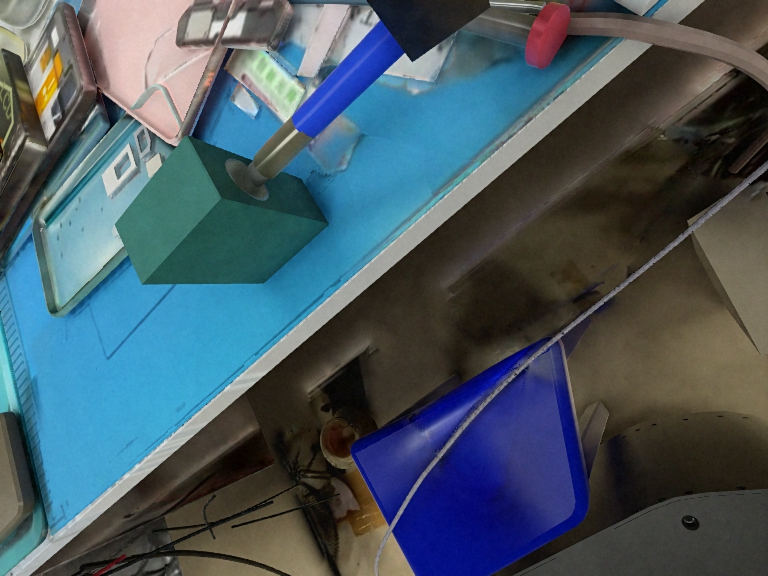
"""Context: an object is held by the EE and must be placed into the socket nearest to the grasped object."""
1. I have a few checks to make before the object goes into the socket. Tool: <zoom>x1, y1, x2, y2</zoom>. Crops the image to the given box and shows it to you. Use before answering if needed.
<zoom>210, 80, 350, 220</zoom>
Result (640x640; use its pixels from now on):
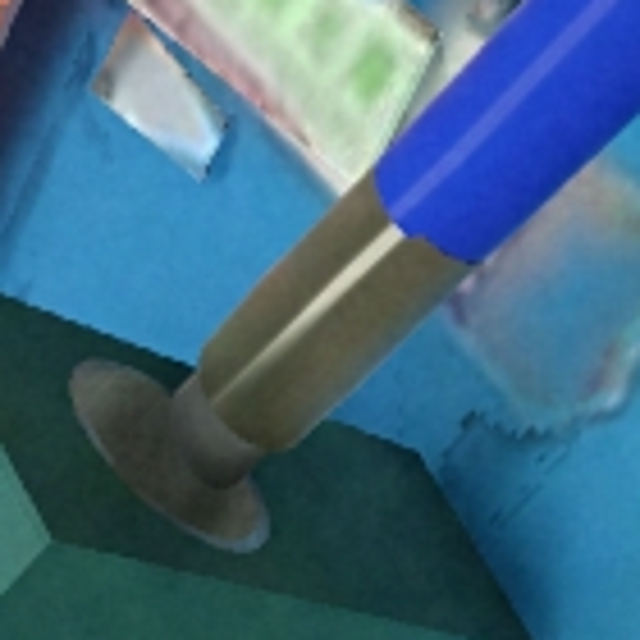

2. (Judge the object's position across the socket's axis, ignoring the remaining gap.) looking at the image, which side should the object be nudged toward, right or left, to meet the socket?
left

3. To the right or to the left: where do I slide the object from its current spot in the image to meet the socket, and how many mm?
To the left, 1 mm
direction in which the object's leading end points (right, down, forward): [-0.72, 0.36, 0.59]
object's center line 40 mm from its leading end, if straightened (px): [599, 19]
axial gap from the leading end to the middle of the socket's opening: 2 mm
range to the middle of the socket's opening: 14.0 cm
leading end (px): [206, 438]
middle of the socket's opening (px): [173, 455]

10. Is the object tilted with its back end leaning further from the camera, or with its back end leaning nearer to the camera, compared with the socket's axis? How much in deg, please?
nearer, 18°
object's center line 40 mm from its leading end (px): [565, 75]

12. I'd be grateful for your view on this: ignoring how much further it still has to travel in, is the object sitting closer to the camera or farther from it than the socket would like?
farther
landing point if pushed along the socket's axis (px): [191, 455]
